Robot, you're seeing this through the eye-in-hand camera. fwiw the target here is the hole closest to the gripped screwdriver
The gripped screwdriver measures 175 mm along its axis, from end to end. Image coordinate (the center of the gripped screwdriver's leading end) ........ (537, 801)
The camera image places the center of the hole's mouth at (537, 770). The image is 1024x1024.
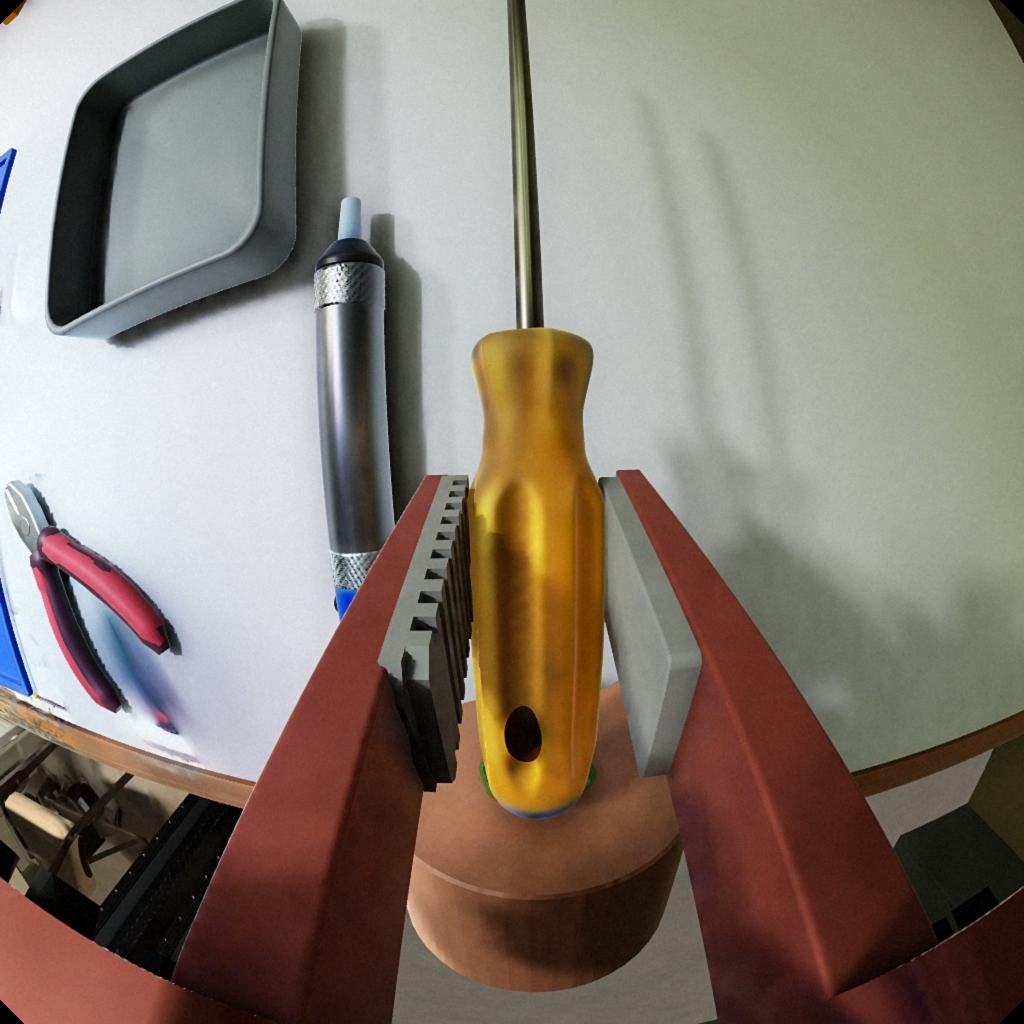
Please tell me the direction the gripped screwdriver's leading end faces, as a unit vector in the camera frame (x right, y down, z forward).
[0.02, 1.00, 0.06]

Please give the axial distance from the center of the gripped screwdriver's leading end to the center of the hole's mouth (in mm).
2.9 mm

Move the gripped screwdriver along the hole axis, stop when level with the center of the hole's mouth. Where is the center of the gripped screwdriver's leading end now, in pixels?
(537, 812)

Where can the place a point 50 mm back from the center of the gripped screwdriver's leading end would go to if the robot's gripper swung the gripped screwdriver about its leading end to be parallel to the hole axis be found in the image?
(535, 526)

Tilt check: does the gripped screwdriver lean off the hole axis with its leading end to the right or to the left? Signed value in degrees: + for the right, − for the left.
0

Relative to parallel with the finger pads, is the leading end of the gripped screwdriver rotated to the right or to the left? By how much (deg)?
left, 1°

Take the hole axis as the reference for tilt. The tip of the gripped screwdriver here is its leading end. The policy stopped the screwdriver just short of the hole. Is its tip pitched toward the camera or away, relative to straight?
Its tip is pitched toward the camera.

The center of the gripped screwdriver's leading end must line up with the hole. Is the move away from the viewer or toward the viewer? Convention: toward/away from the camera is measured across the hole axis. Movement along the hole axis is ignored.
away

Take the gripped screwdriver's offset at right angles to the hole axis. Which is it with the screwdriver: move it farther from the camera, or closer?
Move it farther from the camera, 12.2 mm.

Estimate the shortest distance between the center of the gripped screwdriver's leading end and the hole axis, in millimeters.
12.2 mm
